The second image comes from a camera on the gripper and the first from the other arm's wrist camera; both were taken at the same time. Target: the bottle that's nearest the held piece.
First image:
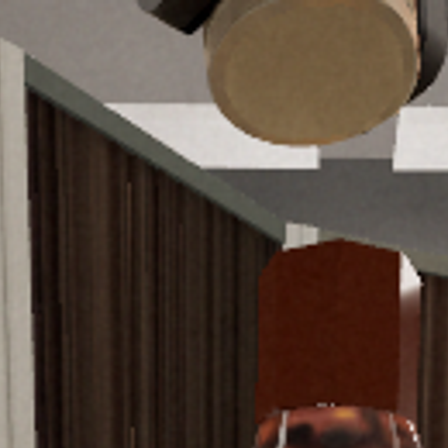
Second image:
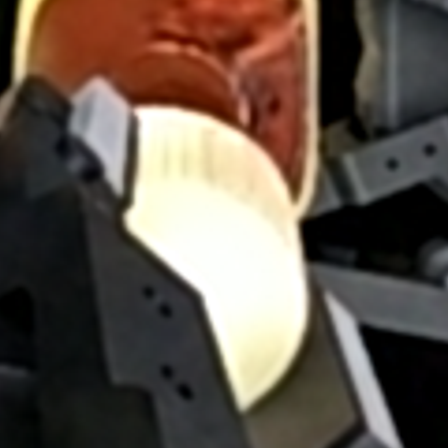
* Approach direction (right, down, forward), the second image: [0.00, -0.09, 1.00]
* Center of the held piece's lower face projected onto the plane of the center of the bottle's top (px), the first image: (313, 280)
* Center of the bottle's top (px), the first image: (339, 279)
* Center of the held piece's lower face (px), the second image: (170, 222)
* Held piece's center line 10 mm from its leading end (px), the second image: (169, 253)
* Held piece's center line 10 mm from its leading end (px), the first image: (309, 11)
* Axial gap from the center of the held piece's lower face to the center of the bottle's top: 26.7 mm
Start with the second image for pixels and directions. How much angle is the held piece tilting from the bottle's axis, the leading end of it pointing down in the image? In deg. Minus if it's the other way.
-7
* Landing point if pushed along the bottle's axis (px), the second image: (167, 177)
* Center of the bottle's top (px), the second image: (170, 150)
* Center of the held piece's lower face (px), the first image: (316, 85)
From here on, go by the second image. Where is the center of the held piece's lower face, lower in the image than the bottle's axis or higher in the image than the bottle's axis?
Lower
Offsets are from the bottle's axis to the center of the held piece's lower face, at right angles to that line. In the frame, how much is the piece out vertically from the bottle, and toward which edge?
4.0 mm, toward the bottom edge
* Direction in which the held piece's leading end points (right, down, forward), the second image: [0.02, -0.21, 0.98]
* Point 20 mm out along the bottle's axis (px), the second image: (172, 179)
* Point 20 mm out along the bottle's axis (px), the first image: (342, 134)
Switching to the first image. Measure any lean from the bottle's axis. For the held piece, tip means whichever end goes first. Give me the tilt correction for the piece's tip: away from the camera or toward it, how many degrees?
Away from the camera, 2°
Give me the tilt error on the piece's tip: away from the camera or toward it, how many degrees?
Toward the camera, 2°
